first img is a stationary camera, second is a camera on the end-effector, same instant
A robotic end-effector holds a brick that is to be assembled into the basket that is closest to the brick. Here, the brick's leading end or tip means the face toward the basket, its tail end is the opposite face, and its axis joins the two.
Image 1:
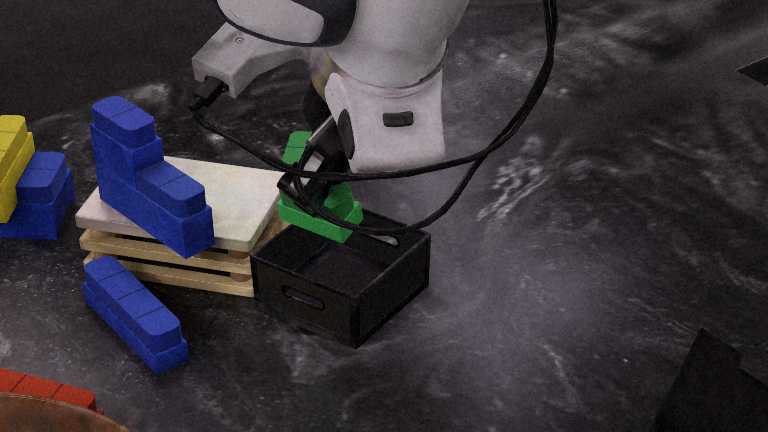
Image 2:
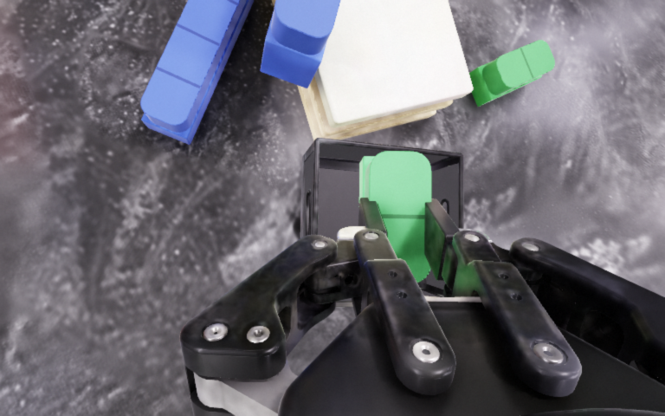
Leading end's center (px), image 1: [321, 219]
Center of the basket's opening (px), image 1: [341, 244]
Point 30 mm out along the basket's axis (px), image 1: [340, 214]
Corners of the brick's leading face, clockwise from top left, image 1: [301, 195], [363, 218], [343, 243], [280, 219]
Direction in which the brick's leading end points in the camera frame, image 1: [0.14, 0.69, 0.71]
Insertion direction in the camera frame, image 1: [0.02, 0.83, 0.56]
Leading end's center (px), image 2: [386, 218]
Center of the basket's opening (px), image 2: [393, 225]
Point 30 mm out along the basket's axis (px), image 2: [414, 224]
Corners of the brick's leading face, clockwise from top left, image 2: [359, 162], [414, 163], [413, 275], [358, 274]
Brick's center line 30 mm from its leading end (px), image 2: [397, 217]
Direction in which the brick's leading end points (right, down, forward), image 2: [-0.02, 0.05, 1.00]
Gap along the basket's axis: 36.9 mm
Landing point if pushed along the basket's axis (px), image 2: [363, 220]
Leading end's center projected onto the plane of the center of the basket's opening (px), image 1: [323, 255]

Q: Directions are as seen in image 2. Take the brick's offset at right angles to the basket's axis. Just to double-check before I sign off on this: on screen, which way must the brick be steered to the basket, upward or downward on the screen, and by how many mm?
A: Downward, 4.3 mm

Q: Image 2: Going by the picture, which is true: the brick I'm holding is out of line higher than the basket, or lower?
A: higher

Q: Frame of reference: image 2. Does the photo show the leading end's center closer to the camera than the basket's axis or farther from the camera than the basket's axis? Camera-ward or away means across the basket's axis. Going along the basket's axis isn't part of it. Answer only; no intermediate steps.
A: Closer

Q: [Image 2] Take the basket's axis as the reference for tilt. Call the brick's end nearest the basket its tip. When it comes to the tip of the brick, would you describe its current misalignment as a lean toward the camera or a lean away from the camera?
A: Away

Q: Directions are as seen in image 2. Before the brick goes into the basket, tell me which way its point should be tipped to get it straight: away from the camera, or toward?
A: Toward

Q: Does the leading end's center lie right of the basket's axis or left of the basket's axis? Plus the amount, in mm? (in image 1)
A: Left, 15.1 mm

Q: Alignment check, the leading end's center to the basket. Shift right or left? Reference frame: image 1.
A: Right
